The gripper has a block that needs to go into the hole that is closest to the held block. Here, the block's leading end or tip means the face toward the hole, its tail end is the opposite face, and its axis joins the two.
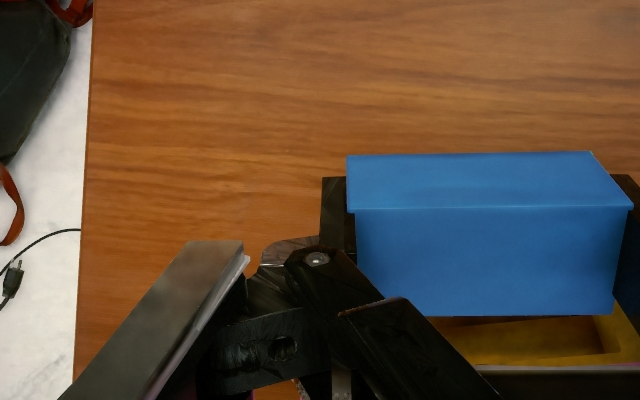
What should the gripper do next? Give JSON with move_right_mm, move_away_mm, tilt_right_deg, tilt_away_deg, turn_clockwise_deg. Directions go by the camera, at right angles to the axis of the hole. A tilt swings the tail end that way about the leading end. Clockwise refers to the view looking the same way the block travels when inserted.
{"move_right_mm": 1.8, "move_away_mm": 9.7, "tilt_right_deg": -10, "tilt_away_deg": -5, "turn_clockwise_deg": 5}
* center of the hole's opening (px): [481, 319]
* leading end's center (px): [469, 282]
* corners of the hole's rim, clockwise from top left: [367, 292], [590, 268], [622, 352], [362, 373]
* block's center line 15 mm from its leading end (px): [473, 228]
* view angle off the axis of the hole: 48 degrees
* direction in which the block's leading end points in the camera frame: [0.03, 0.89, 0.45]
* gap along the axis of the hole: 21 mm
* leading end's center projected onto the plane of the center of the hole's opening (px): [477, 344]
